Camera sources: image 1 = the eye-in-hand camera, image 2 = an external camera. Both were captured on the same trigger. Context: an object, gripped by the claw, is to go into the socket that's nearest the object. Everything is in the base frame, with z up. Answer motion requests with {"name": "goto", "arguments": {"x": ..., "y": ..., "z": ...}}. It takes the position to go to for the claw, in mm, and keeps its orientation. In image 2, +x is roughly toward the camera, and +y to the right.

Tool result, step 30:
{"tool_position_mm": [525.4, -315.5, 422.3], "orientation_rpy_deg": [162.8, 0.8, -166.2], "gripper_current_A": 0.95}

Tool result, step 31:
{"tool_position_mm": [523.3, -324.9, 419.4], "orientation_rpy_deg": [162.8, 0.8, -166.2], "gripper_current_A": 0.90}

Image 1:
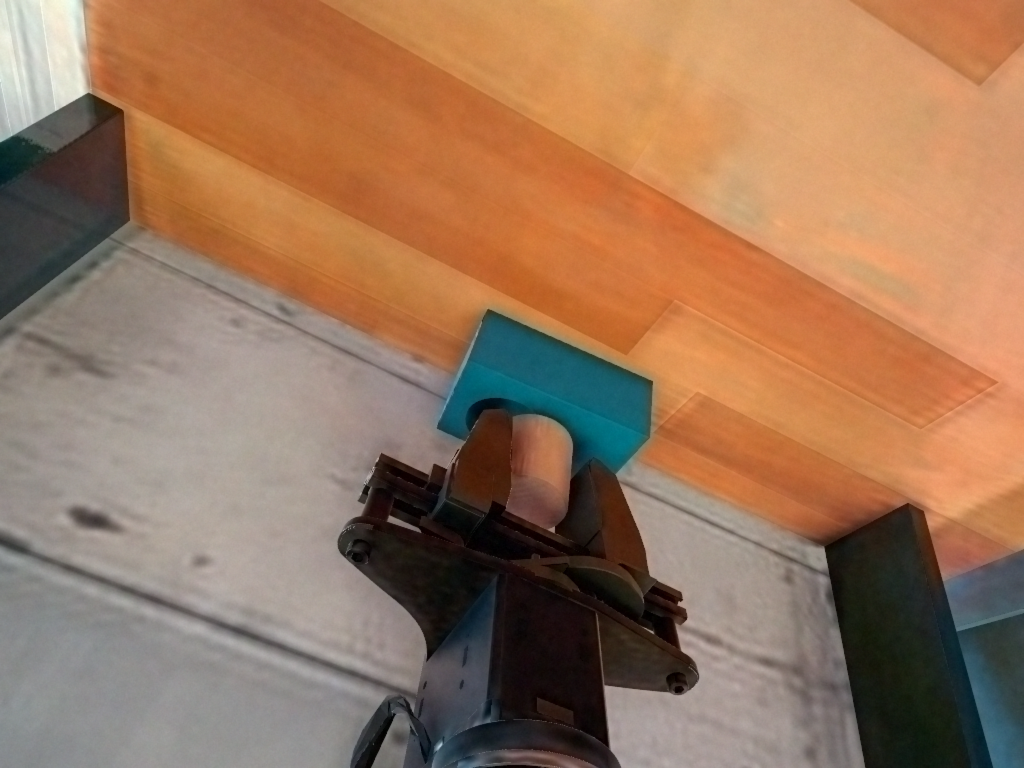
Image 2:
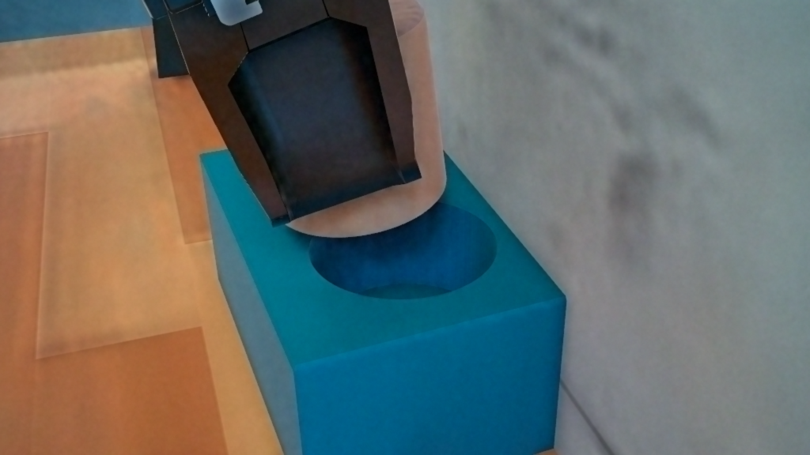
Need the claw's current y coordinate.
-324.9 mm
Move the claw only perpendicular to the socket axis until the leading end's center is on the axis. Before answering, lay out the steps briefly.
Now at [523.3, -324.9, 419.4]
Move by [9.5, 6.9, 0.0]
x: 523.3 + 9.5 = 532.8
y: -324.9 + 6.9 = -318.0
z: 419.4 + 0.0 = 419.4
So: {"name": "goto", "arguments": {"x": 532.8, "y": -318.0, "z": 419.4}}
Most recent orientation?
[162.8, 0.8, -166.2]
